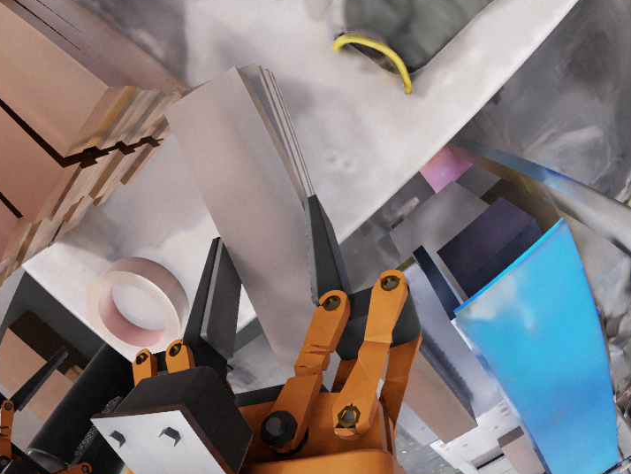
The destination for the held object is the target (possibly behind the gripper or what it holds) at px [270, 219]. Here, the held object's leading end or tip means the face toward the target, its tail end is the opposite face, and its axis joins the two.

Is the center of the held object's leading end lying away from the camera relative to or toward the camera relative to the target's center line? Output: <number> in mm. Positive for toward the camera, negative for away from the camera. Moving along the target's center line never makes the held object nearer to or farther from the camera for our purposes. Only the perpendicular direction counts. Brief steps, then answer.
Leading end at (278, 238), target at (270, 219)
Gap along the axis ≈ 22.3 mm
Pushed straight on, it lands at (281, 224)
Its miss has a component of 1.9 px away from the camera
Scale that way ≈ 1.59 px/mm
Offset = 1.9 / 1.59 = 1.2 mm
=> -1.2
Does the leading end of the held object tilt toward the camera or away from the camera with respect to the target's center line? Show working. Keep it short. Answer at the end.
Leading end at (278, 238)
10 mm back along its center line: (274, 242)
If it were straight, that would be at (277, 246)
The difference has a component of 2.3 px toward the camera
At about 1.81 px/mm, that's 2.3 / 1.81 = 1.3 mm
Its tail end leans asin(1.3 / 10) = 7° that way, so its leading end points away from the camera
=> Away
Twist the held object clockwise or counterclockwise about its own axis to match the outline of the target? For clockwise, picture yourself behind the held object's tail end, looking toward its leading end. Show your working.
Across its leading end, its midline runs from (211, 94) to (336, 374)
Matched to the target, that would run from (230, 84) to (316, 378)
So it's rolled about 8° counterclockwise
=> Clockwise
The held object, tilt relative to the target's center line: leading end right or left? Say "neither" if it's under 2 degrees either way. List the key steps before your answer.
Leading end at (278, 238)
10 mm back along its center line: (274, 242)
If it were straight, that would be at (277, 246)
The difference has a component of 3.7 px left
At about 1.97 px/mm, that's 3.7 / 1.97 = 1.9 mm
Its tail end leans asin(1.9 / 10) = 11° that way, so its leading end points right
=> Right
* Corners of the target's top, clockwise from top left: (179, 92), (254, 62), (342, 329), (278, 342)
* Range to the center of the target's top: 21.1 cm
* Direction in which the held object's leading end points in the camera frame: [0.35, -0.25, 0.90]
